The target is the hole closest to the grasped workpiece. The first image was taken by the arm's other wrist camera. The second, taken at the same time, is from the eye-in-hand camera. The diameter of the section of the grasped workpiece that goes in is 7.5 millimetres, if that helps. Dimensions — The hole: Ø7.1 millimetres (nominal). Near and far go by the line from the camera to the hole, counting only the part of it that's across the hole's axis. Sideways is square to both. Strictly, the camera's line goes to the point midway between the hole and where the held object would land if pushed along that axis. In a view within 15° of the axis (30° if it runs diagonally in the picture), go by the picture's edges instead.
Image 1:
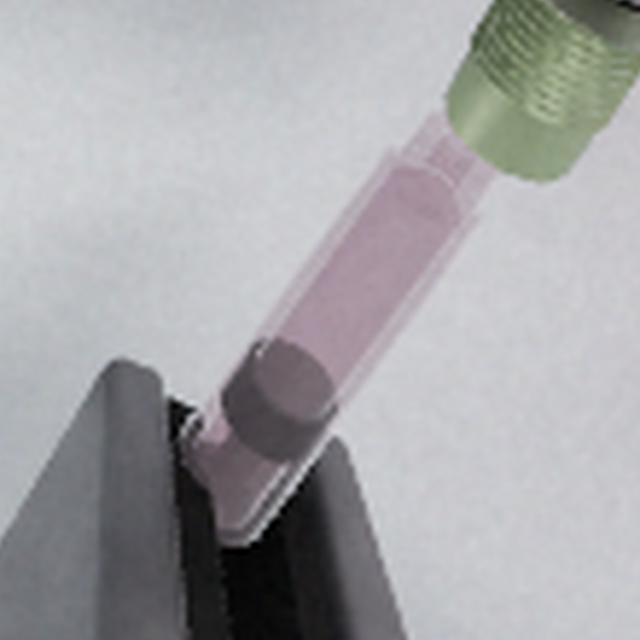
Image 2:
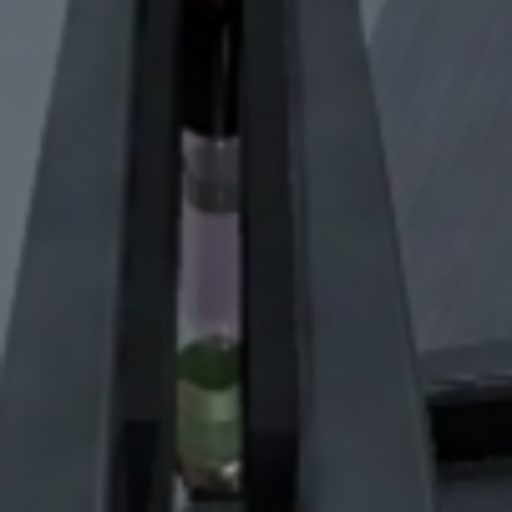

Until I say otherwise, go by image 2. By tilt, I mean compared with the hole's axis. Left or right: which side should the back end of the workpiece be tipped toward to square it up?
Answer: Left

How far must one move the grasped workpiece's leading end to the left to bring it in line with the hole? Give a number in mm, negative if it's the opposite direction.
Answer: 1.1

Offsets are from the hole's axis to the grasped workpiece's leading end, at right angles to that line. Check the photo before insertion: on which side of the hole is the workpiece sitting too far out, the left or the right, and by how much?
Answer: The right, 1.1 mm

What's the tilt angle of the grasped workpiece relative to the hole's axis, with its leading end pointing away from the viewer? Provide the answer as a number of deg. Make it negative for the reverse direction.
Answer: 1.8

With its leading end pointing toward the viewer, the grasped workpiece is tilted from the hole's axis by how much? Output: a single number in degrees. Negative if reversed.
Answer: -1.8

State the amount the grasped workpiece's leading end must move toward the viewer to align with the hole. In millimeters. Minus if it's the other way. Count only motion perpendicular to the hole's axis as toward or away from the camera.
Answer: 2.1

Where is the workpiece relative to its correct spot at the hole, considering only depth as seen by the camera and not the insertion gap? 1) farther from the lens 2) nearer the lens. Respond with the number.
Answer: 1
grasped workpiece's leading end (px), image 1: (463, 143)
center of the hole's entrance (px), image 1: (505, 134)
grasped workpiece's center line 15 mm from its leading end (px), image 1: (332, 326)
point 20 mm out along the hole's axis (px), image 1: (350, 385)
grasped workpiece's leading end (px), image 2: (219, 328)
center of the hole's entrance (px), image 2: (213, 362)
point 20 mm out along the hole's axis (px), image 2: (193, 223)
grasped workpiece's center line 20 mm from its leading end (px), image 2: (218, 187)
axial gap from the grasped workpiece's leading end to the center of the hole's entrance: 2.8 mm
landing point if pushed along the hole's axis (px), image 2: (221, 346)
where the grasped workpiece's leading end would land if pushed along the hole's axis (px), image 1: (485, 107)
